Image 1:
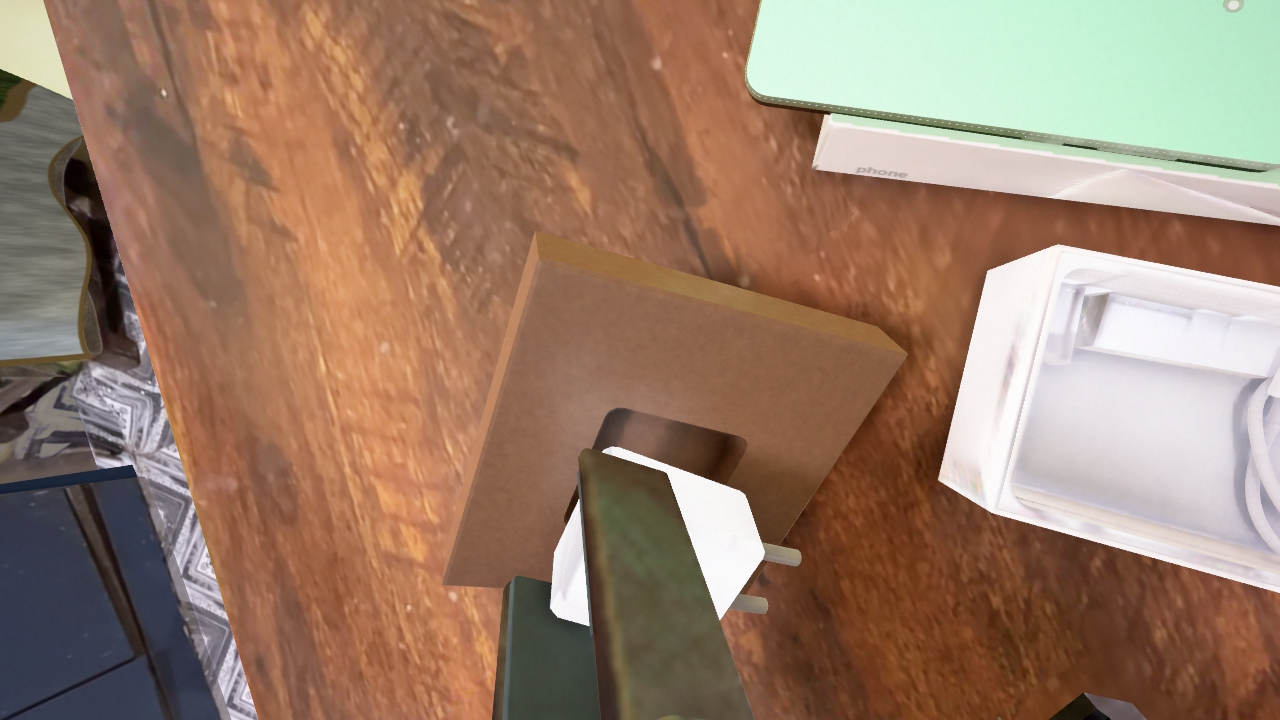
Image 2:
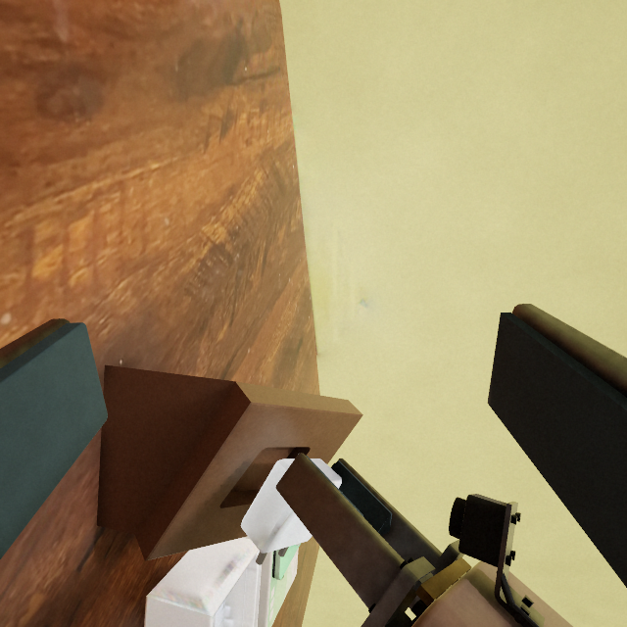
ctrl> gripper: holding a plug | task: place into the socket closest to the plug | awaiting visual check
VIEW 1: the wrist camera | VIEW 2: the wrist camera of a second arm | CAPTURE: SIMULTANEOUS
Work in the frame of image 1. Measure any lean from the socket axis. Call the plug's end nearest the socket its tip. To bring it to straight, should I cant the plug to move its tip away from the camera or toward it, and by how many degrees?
Tip toward the camera, 6°

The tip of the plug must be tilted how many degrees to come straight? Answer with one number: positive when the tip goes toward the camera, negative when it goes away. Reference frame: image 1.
+6°

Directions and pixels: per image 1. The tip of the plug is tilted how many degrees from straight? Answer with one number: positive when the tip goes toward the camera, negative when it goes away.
-6°

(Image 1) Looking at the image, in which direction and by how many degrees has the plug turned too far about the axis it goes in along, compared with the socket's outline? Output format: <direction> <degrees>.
clockwise 2

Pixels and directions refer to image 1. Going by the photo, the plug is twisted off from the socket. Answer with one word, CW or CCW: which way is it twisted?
CW

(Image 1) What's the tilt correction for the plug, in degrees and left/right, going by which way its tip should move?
7° left

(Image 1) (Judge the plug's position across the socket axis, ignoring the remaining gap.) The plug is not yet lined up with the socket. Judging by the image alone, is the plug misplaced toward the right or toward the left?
Toward the left
